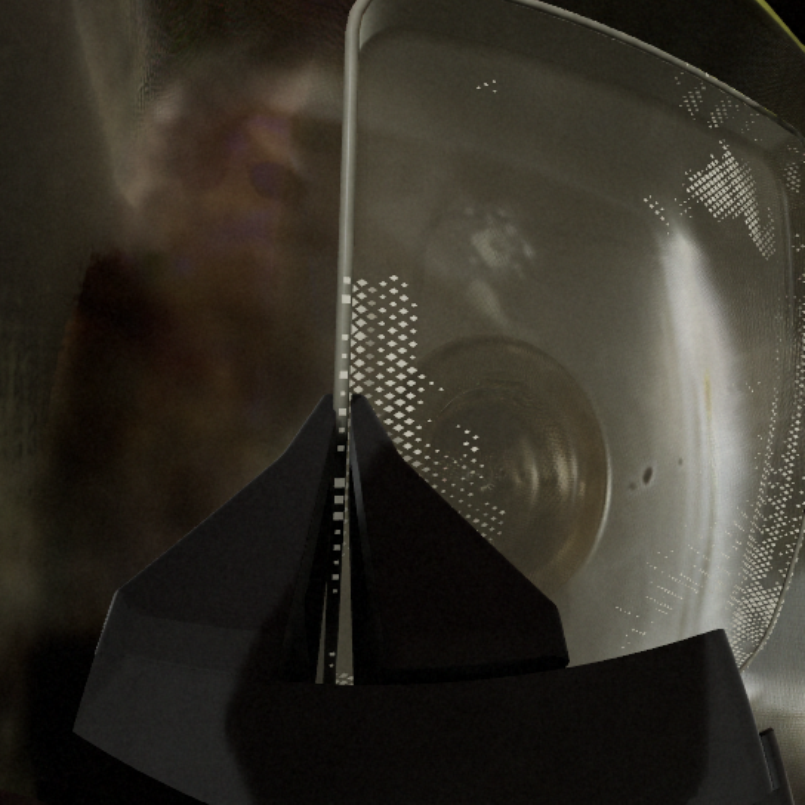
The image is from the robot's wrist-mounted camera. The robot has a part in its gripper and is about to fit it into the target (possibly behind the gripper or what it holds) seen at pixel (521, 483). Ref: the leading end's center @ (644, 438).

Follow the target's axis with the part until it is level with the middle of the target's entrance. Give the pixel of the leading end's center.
(558, 452)
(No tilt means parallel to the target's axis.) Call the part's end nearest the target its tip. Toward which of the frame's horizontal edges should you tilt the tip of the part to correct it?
Toward the bottom edge
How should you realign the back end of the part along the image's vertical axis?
Tilt it up
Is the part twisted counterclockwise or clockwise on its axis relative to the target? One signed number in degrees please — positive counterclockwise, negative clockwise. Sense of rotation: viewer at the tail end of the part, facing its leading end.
6
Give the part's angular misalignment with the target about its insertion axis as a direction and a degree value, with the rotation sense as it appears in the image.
anticlockwise 6 deg
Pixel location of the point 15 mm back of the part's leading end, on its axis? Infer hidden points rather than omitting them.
(674, 446)
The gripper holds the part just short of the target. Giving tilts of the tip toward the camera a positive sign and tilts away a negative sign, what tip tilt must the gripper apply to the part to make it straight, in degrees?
+5°
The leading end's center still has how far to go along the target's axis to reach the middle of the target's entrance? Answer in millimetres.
50 mm
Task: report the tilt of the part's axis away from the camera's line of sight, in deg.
48
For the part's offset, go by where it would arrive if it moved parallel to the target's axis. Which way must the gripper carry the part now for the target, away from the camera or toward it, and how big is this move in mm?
Toward the camera, 21 mm.
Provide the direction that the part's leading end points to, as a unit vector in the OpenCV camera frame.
[-0.16, -0.02, 0.99]
